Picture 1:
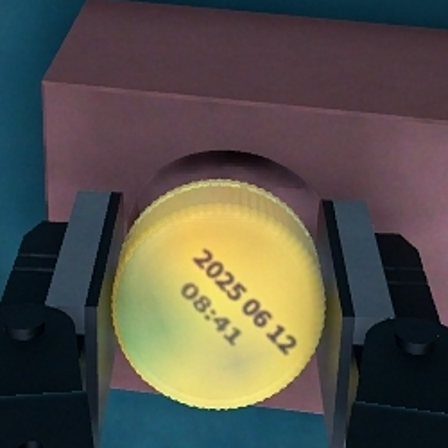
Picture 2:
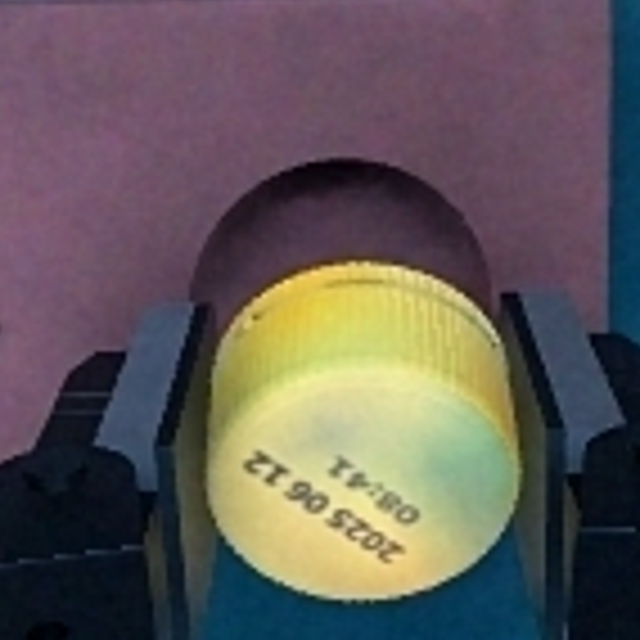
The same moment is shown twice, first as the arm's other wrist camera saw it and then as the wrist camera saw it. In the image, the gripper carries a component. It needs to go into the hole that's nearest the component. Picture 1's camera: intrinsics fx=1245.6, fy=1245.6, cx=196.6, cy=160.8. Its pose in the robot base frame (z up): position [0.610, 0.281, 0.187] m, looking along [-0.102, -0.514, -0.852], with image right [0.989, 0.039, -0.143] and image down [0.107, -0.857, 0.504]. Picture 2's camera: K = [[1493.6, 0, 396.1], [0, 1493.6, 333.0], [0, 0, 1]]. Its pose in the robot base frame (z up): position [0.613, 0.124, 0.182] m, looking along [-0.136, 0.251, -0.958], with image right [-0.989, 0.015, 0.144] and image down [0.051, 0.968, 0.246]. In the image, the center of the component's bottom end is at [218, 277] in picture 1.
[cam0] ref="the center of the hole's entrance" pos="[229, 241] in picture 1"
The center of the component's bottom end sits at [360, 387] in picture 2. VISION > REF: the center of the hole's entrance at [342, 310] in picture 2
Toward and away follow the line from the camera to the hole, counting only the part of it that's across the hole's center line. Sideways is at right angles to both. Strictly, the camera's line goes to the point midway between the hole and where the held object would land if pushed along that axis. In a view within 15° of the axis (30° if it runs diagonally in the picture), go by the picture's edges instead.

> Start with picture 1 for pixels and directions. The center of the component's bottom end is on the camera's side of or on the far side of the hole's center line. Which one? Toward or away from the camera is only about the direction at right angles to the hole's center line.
camera's side
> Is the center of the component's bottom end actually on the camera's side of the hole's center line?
yes
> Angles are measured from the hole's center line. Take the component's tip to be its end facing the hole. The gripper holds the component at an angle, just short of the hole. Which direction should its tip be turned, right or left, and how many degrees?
Right, 3 degrees
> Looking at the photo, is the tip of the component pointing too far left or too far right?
It's pointing too far left.
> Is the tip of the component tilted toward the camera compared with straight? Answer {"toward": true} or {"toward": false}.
{"toward": false}
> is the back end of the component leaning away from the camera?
no
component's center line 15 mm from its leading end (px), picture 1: [218, 307]
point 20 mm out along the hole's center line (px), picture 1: [214, 315]
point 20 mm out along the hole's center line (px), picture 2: [364, 356]
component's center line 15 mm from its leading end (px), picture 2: [363, 482]
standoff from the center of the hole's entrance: 0.0163 m
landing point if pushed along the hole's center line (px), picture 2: [343, 347]
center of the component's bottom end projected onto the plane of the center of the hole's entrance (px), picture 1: [231, 219]
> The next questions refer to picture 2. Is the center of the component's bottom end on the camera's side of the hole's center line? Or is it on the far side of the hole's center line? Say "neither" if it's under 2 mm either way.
far side
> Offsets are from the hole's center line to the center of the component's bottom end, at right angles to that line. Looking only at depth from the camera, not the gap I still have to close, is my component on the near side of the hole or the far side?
It's on the far side.
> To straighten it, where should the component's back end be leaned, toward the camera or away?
It should be leaned toward the camera.
